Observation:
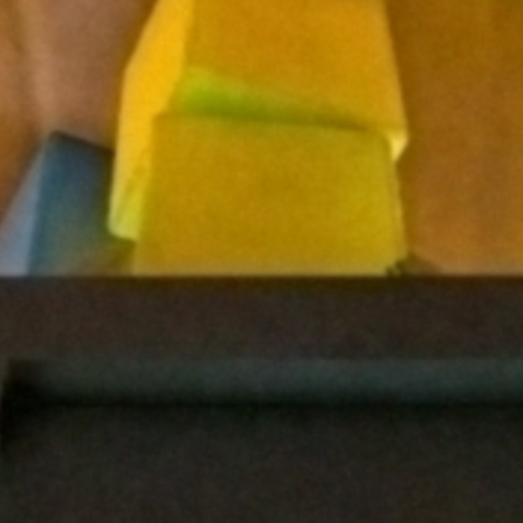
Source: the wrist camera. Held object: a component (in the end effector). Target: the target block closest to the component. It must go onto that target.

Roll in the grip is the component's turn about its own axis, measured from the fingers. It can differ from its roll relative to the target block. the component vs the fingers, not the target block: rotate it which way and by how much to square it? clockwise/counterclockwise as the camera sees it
counterclockwise, 8°

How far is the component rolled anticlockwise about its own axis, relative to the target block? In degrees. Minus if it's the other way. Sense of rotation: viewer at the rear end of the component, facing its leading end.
15

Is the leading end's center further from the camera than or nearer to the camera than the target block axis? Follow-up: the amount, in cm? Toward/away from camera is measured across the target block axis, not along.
0.3 cm further

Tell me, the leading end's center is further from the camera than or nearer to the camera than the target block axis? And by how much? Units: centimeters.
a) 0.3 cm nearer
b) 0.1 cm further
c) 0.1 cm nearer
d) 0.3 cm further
d

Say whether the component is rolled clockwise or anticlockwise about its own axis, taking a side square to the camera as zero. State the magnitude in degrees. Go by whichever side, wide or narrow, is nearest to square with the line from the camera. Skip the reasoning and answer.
8° clockwise

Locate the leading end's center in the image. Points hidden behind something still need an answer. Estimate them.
[257, 210]

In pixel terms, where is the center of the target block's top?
[255, 187]

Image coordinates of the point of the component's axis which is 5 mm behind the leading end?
[258, 243]

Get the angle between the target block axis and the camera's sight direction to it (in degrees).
46

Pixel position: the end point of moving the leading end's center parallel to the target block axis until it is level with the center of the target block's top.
[257, 203]

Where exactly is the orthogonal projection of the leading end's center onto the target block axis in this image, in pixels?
[255, 194]
